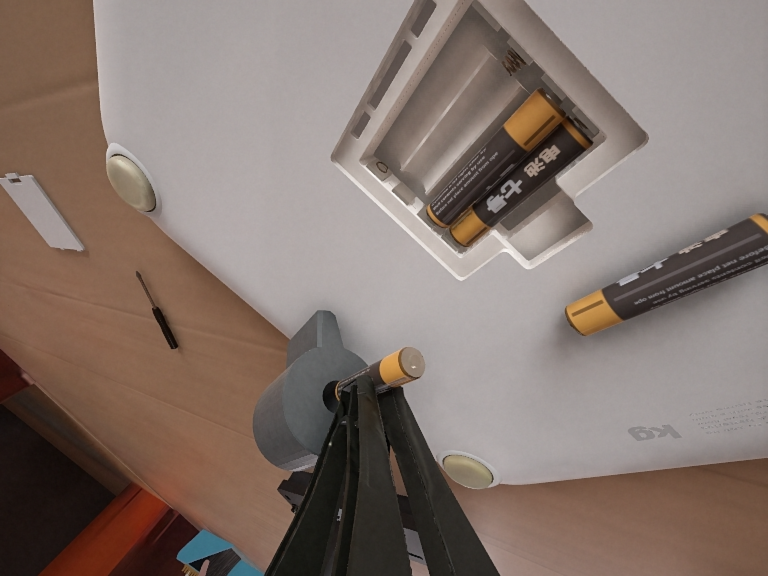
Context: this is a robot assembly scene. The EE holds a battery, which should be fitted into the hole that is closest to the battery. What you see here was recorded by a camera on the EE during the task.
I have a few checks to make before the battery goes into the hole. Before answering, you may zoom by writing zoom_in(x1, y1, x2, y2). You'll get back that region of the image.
zoom_in(300, 330, 420, 450)
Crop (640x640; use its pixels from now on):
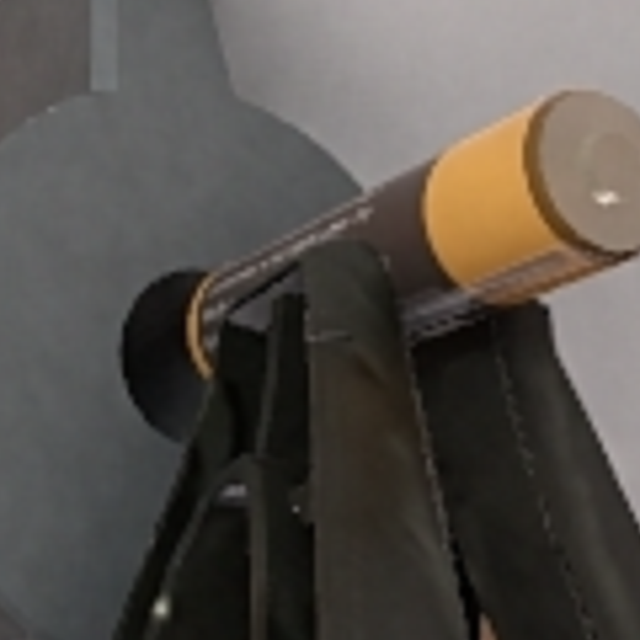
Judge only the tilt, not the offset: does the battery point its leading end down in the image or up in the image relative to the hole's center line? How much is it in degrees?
3° up
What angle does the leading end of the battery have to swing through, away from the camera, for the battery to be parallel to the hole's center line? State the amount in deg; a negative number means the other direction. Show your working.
Leading end at (244, 333)
30 mm back along its center line: (468, 231)
If it were straight, that would be at (472, 201)
The difference has a component of 17.3 px closer to the camera
At about 12.08 px/mm, that's 17.3 / 12.08 = 1.4 mm
Its rear end leans asin(1.4 / 30) = 3° that way, so its leading end points farther from the camera
=> -3
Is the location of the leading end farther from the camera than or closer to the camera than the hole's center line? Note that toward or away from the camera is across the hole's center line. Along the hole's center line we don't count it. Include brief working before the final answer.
Leading end at (244, 333), hole at (200, 356)
Gap along the axis ≈ 1.1 mm
Pushed straight in, it lands at (237, 337)
Its miss has a component of 41.2 px farther from the camera
Scale that way ≈ 11.8 px/mm
Offset = 41.2 / 11.8 = 3.5 mm
=> Farther
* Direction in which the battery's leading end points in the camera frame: [-0.56, 0.45, 0.70]
